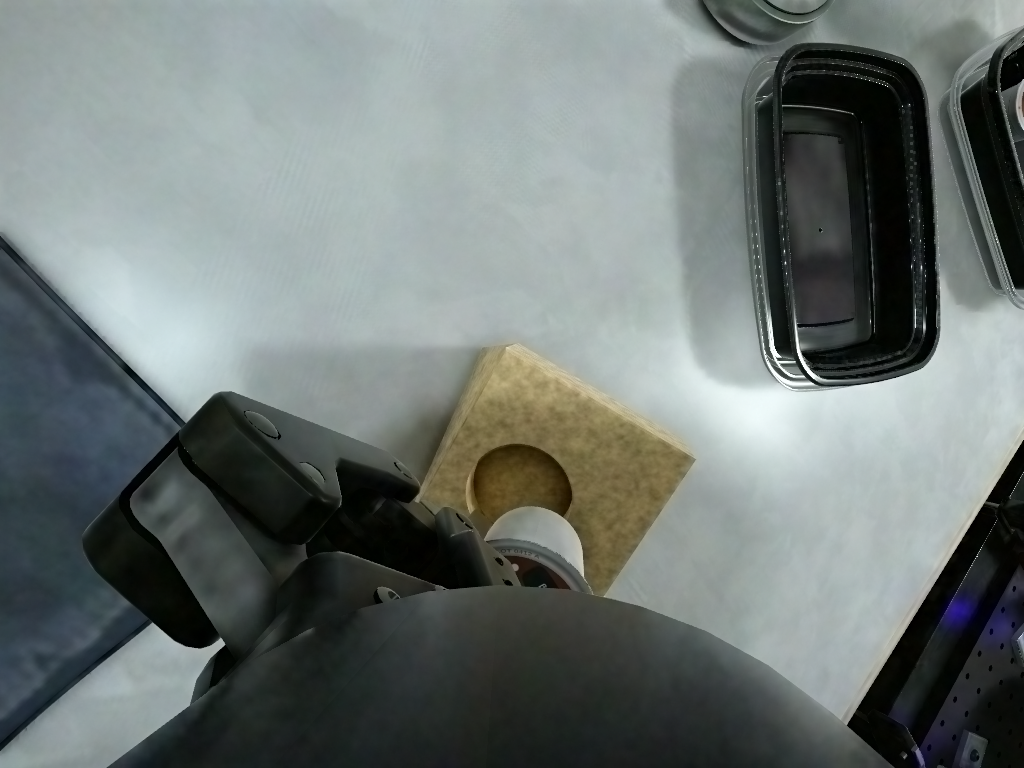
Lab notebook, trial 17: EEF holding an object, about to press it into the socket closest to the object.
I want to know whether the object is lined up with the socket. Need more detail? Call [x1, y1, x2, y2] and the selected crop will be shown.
[390, 420, 670, 700]
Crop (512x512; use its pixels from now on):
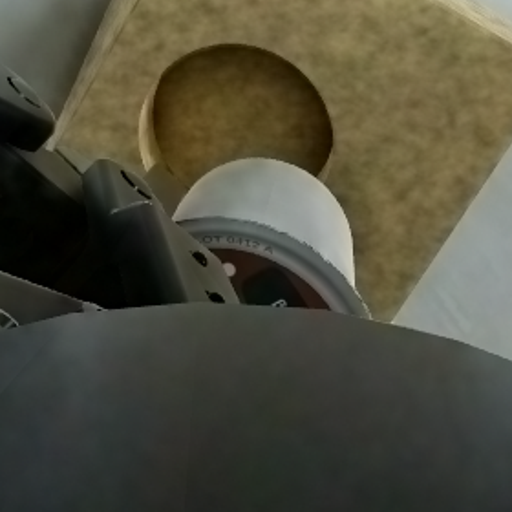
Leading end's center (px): [262, 241]
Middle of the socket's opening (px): [234, 139]
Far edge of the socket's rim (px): [205, 227]
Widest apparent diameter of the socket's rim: 198 px
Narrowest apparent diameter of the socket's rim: 186 px
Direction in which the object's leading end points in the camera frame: [0.17, -0.14, 0.97]
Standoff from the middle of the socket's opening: 19.1 mm
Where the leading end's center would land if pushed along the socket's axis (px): [272, 203]
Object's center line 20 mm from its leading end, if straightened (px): [250, 288]
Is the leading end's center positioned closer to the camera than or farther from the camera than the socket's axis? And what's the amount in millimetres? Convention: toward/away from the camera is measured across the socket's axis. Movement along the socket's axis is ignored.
Farther, 11.4 mm
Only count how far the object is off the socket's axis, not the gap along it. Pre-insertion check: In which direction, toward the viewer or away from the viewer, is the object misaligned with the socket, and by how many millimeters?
Away from the viewer, 11.4 mm
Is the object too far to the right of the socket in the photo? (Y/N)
Y
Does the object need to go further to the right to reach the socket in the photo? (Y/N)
N
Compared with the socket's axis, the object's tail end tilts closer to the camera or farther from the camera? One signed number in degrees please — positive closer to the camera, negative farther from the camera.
-1
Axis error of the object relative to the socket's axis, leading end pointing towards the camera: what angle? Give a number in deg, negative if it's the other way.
1
